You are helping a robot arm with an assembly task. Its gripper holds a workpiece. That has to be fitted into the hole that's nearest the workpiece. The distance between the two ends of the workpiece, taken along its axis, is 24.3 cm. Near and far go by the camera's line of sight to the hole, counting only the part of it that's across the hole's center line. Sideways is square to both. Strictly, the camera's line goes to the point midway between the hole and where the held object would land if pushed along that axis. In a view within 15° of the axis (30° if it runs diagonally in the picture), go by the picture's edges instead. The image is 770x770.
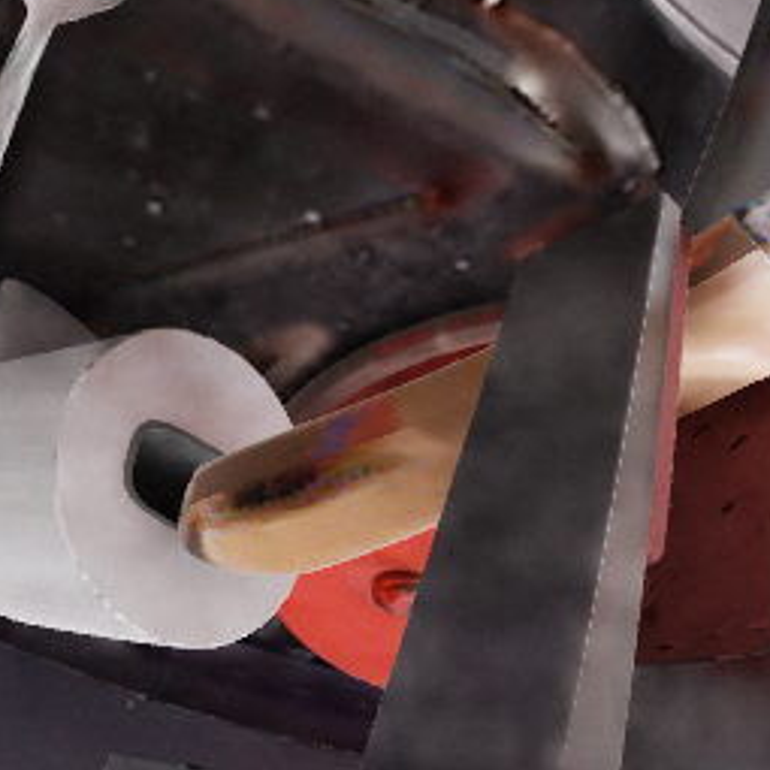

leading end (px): (214, 535)
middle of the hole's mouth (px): (195, 487)
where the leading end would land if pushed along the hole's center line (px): (183, 535)
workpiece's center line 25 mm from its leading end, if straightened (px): (314, 532)
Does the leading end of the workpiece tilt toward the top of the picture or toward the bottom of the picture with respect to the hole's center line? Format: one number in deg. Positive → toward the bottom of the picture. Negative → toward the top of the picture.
12
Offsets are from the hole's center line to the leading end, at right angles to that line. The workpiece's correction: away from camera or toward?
Away from the camera.
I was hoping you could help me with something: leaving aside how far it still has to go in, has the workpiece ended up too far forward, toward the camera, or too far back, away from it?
forward
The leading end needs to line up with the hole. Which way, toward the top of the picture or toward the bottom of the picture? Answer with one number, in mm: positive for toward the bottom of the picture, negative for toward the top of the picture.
-9.0
